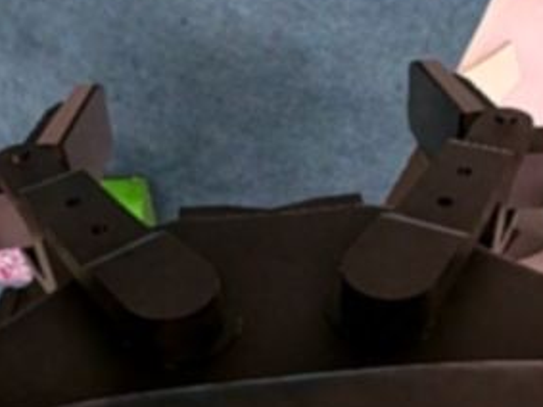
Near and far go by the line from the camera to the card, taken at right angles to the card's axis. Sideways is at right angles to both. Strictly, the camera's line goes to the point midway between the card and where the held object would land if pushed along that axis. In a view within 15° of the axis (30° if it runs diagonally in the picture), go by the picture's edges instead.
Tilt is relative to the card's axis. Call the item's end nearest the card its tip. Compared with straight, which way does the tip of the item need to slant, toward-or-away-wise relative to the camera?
Away from the camera
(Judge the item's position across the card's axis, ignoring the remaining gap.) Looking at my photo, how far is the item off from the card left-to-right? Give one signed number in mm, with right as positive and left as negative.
-7 mm
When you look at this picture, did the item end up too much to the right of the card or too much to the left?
left
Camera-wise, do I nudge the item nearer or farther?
farther
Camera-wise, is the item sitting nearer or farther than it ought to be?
nearer
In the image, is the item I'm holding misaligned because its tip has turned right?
No
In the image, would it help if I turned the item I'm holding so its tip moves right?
Yes
